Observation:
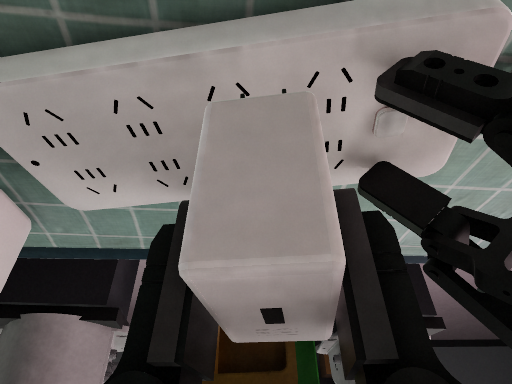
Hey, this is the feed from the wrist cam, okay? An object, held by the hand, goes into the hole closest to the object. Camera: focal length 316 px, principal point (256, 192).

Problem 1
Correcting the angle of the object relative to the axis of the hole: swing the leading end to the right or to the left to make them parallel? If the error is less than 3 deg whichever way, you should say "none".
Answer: none
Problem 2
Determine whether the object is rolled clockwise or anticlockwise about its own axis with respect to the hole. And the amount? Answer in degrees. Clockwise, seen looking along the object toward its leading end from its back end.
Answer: 1 deg clockwise
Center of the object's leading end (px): (277, 263)
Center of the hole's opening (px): (245, 302)
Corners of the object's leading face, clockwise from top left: (237, 206), (313, 201), (331, 341), (230, 344)
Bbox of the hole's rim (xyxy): [204, 243, 287, 374]
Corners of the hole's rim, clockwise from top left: (212, 249), (278, 243), (287, 370), (204, 374)
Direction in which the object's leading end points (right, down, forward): [0.13, 0.61, 0.78]
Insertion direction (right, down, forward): [0.15, 0.59, 0.79]
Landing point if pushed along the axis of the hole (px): (284, 293)
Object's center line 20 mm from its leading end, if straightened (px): (270, 232)
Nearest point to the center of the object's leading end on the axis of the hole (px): (229, 274)
